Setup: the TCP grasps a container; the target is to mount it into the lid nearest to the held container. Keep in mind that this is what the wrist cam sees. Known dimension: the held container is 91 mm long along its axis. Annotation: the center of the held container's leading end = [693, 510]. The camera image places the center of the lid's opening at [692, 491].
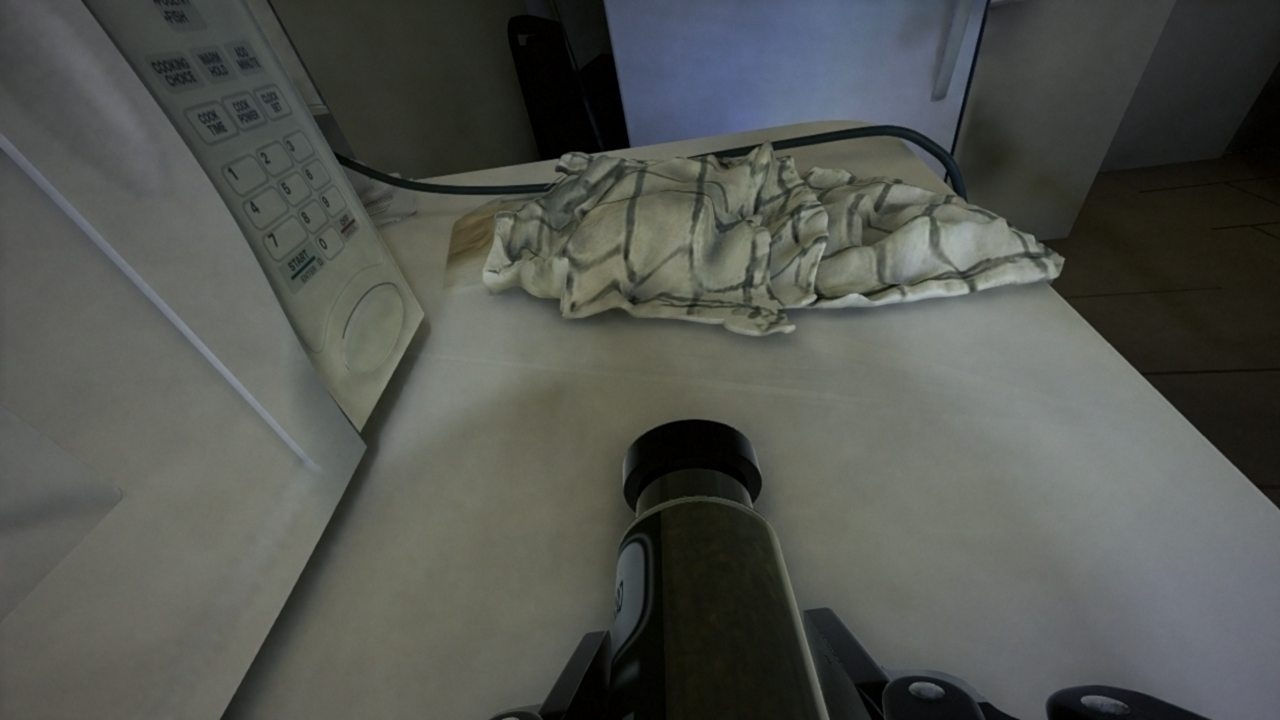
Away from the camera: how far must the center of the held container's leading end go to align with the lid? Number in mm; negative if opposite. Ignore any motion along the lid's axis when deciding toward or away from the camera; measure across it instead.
+3

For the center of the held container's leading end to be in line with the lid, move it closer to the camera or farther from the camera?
farther

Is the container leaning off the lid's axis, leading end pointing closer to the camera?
no

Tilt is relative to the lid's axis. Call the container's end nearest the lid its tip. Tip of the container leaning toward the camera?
No
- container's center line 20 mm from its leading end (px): [700, 570]
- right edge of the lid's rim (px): [747, 486]
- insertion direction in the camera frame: [-0.02, -0.64, 0.77]
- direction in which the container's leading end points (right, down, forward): [0.02, -0.52, 0.85]
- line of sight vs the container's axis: 50 deg
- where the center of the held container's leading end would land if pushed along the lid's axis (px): [690, 486]
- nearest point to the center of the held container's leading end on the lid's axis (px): [695, 515]
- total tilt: 9 deg
